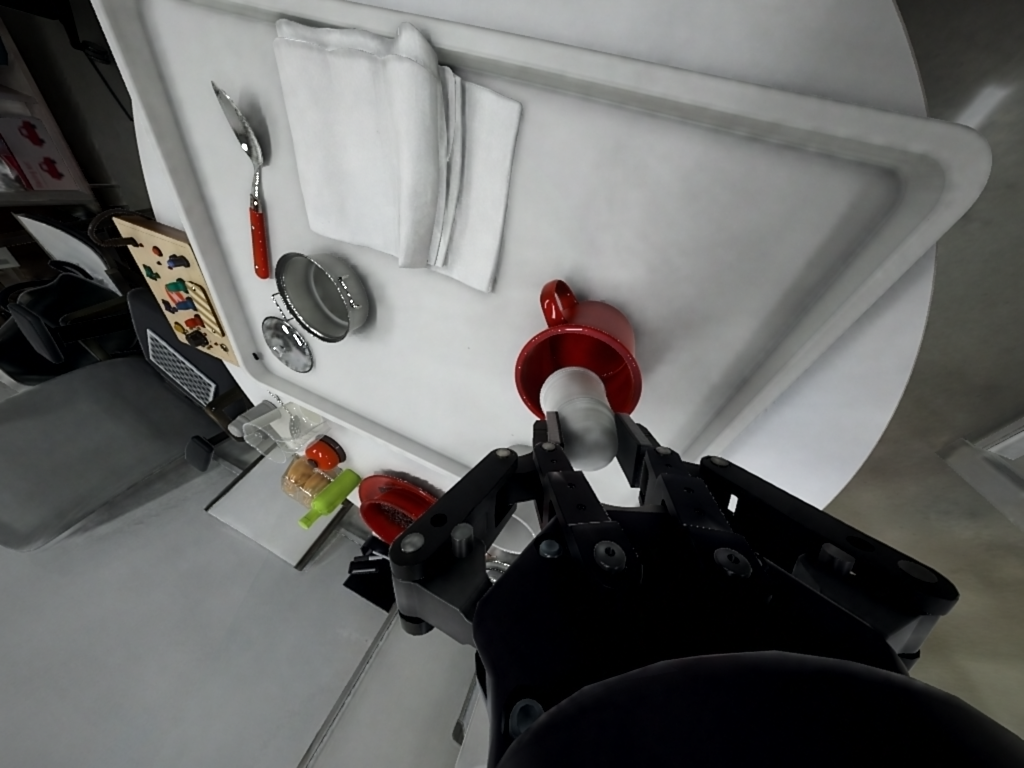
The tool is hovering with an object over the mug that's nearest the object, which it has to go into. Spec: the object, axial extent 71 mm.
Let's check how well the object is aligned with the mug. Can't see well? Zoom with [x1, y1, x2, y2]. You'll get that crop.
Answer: [420, 260, 680, 520]
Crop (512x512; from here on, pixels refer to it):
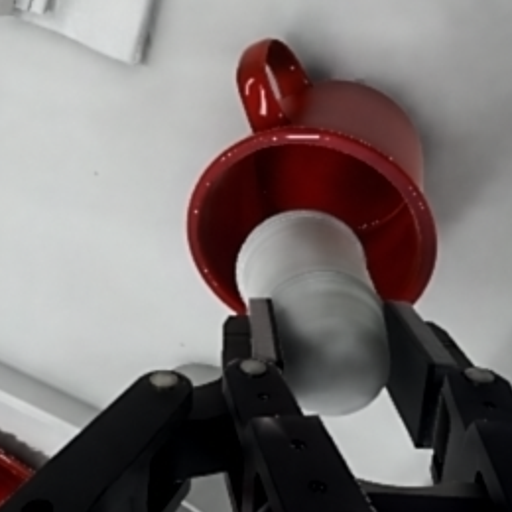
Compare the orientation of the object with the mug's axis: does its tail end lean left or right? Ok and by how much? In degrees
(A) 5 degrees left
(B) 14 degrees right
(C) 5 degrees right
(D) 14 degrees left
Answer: B
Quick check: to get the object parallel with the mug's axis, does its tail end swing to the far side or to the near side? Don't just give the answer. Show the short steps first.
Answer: Leading end at (300,270)
50 mm back along its center line: (324,335)
If it were straight, that would be at (267,363)
The difference has a component of 37.8 px to the near side
At about 2.58 px/mm, that's 37.8 / 2.58 = 14.7 mm
Its tail end leans asin(14.7 / 50) = 17° that way, so its leading end points to the far side
Answer: far side
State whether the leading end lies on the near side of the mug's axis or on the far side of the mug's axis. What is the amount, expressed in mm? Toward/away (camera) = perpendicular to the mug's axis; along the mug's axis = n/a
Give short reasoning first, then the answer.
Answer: Leading end at (300,270), mug at (302,248)
Gap along the axis ≈ 9.8 mm
Pushed straight in, it lands at (305,256)
Its miss has a component of 6.8 px to the far side
Scale that way ≈ 2.25 px/mm
Offset = 6.8 / 2.25 = 3.0 mm
Answer: far side, 3.0 mm
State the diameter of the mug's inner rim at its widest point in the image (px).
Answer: 229 px
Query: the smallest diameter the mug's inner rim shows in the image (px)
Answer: 186 px
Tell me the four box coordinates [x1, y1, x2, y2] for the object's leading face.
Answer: [236, 209, 364, 327]
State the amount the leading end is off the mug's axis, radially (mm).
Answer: 3.6 mm
